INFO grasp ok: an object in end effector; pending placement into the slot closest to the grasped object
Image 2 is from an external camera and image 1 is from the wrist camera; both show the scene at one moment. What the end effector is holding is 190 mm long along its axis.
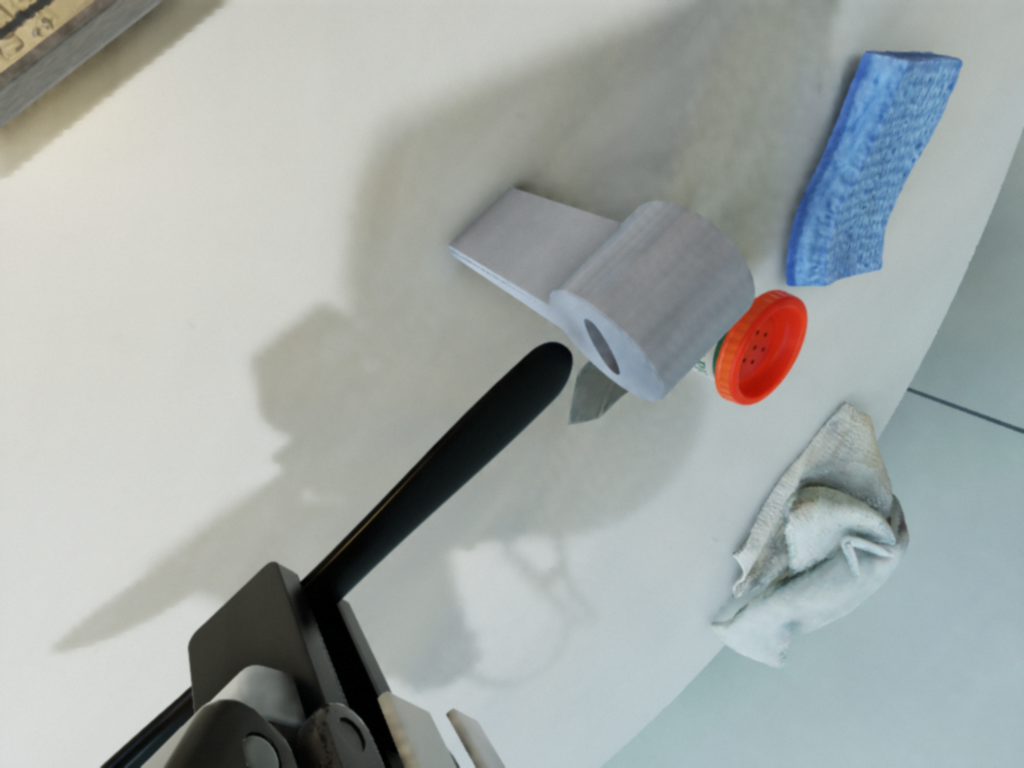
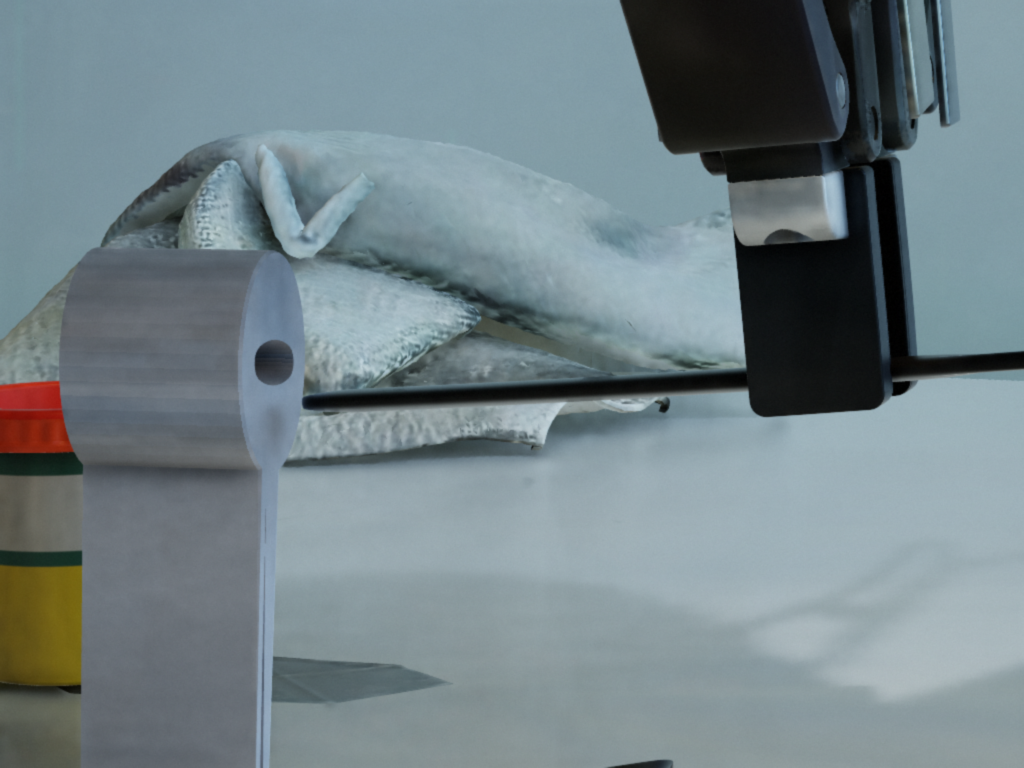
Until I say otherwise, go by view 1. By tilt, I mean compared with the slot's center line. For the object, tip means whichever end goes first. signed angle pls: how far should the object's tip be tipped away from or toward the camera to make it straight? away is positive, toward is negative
-9.1°
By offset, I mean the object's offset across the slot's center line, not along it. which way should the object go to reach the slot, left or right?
right
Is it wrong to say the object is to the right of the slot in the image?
Yes
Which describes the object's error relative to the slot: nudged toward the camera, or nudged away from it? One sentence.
It's nudged away from the camera.
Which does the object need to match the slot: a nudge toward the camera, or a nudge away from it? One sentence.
It needs a nudge toward the camera.
